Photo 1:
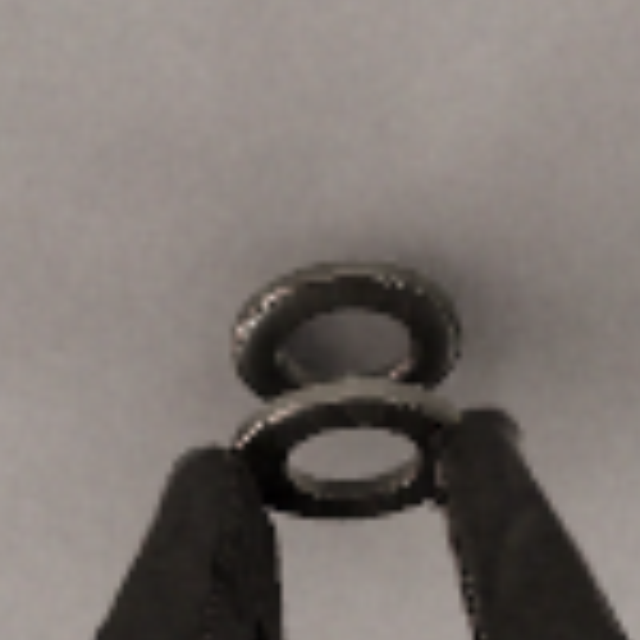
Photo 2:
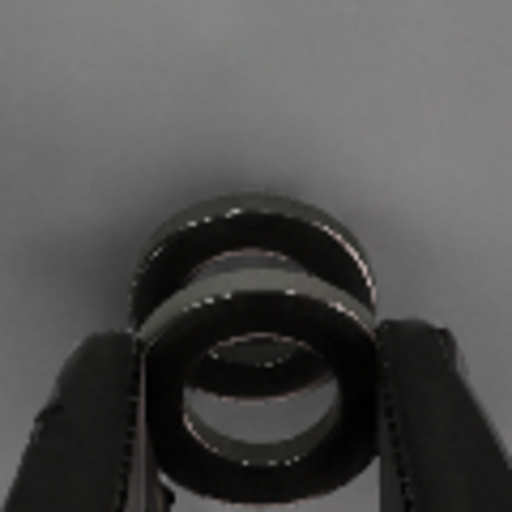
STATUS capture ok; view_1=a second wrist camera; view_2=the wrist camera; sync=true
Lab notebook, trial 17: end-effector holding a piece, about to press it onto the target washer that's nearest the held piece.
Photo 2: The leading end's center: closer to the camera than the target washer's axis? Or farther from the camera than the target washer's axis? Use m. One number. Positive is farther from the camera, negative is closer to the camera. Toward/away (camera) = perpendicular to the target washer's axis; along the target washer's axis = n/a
-0.0021

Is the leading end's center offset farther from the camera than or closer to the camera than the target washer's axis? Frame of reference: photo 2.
Closer

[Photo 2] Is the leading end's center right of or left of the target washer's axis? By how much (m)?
0.0006 m right

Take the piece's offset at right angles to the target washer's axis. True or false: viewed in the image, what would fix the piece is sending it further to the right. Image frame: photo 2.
False
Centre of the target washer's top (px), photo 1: (348,354)
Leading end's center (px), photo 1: (351,445)
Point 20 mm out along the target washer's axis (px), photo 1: (368,562)
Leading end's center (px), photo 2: (261,380)
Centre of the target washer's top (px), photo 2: (252,312)
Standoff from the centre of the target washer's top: 0.0078 m
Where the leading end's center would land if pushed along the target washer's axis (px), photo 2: (259,291)
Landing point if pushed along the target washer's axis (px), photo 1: (344,370)

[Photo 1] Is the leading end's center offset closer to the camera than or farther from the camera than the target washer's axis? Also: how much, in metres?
0.0021 m farther

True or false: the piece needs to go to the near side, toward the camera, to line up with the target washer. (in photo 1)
True

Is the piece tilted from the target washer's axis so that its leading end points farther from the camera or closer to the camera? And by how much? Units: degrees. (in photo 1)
3 degrees closer

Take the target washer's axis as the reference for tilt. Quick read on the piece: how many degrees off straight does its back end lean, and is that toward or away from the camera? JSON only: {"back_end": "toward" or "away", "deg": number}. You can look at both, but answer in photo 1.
{"back_end": "away", "deg": 3}
